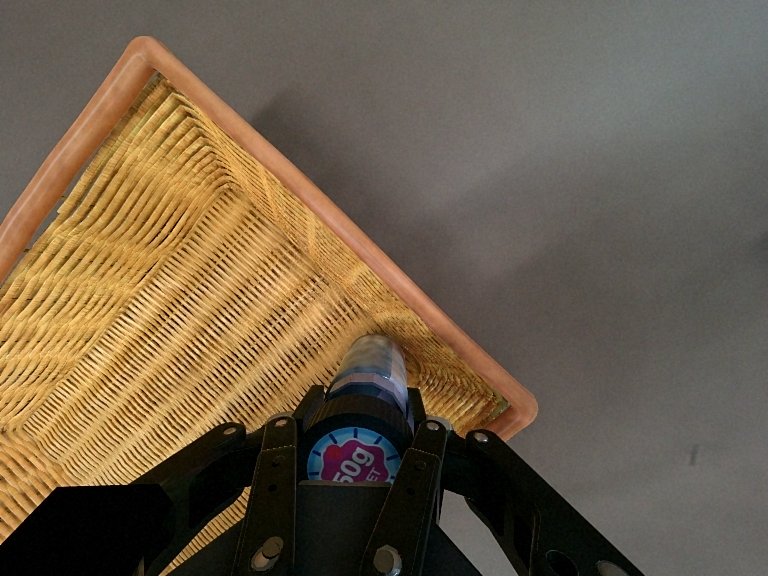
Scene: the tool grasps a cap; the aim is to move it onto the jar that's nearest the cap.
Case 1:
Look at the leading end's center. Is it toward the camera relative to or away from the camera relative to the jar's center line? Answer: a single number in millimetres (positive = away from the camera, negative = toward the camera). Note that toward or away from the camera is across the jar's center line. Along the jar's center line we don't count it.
2.5
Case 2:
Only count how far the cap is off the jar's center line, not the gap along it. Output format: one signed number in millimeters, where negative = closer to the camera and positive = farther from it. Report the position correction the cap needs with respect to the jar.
-2.5
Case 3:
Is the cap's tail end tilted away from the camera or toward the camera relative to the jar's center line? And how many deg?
1° away
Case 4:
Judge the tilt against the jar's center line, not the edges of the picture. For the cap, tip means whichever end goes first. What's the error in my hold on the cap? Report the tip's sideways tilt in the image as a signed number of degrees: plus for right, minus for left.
-2°
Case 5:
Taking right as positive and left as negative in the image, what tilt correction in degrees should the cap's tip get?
2°
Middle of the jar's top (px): (362, 423)
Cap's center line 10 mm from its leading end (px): (355, 463)
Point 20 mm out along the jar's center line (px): (356, 453)
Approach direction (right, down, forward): [0.06, -0.12, 0.99]
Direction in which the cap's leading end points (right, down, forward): [0.02, -0.14, 0.99]
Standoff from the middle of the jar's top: 12.2 mm
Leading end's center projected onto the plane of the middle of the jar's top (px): (362, 427)
